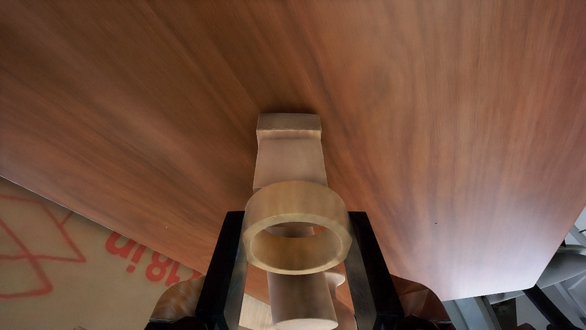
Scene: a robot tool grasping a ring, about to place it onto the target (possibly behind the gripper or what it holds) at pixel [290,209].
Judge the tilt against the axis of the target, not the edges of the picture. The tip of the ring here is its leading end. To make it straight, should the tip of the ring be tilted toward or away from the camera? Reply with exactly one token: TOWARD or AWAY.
TOWARD
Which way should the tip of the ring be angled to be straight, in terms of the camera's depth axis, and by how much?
Toward the camera, 4°
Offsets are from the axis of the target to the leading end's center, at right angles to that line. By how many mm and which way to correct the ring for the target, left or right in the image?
2 mm left
